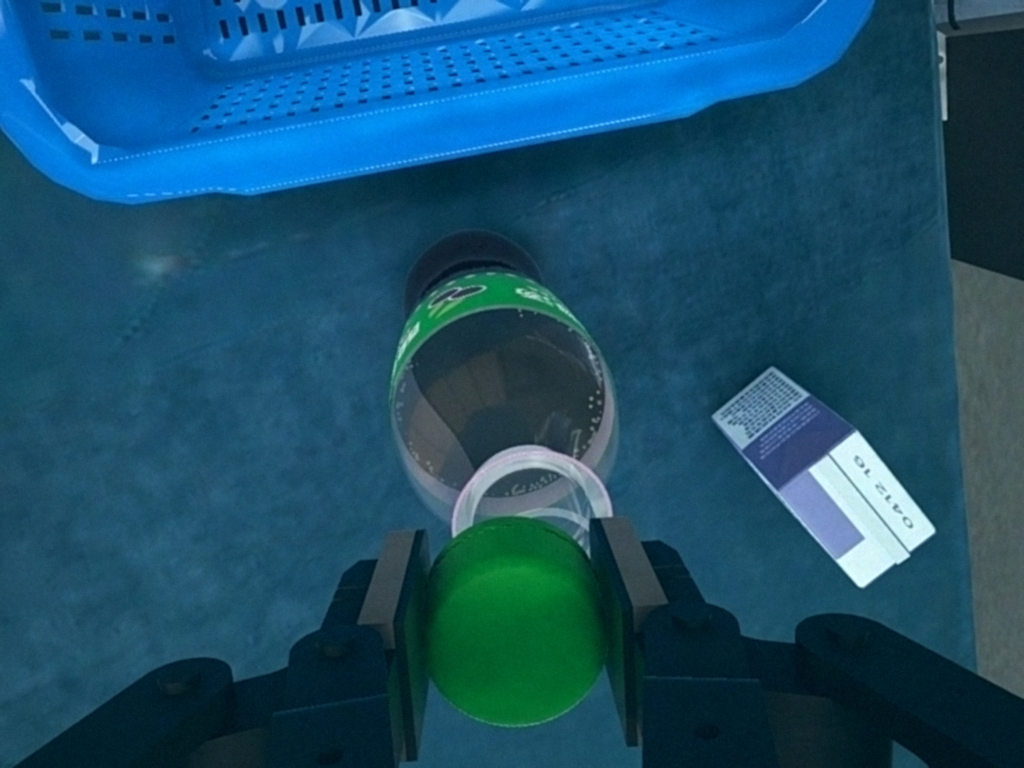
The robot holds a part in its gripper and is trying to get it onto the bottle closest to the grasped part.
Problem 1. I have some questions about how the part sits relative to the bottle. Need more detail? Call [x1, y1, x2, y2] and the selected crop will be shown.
[260, 388, 640, 768]
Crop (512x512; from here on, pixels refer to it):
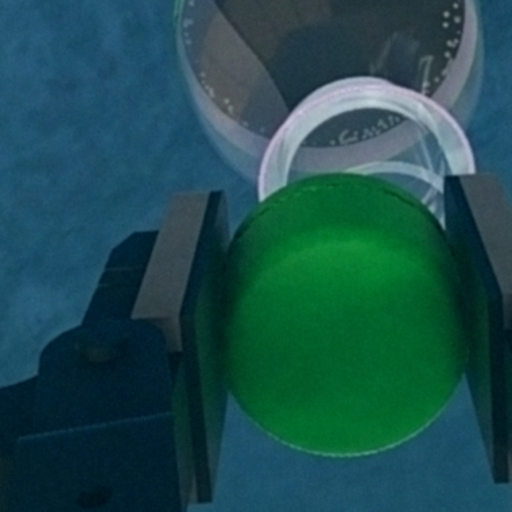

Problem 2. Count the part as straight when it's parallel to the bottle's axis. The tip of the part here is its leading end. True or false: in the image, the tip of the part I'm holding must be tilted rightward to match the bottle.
False

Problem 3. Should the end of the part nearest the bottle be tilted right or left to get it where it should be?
left

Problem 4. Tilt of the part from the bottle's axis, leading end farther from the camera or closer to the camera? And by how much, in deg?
6.5° farther

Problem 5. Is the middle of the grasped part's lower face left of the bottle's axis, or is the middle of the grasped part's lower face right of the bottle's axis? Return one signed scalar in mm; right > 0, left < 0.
-6.7

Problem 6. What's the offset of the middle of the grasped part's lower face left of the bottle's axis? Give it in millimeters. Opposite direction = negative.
6.7

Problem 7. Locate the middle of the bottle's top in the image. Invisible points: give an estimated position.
(382, 242)

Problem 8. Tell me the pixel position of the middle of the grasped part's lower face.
(339, 282)

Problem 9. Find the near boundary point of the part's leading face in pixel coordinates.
(316, 174)

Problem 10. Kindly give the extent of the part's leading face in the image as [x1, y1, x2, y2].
[222, 172, 456, 387]

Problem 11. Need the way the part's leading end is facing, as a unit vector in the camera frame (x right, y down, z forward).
[-0.03, -0.22, 0.97]

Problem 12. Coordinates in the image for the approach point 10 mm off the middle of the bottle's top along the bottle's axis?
(392, 282)

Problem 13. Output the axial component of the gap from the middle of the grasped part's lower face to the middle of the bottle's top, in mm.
9.0

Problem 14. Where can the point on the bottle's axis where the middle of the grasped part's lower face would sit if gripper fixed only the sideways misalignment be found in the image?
(391, 278)
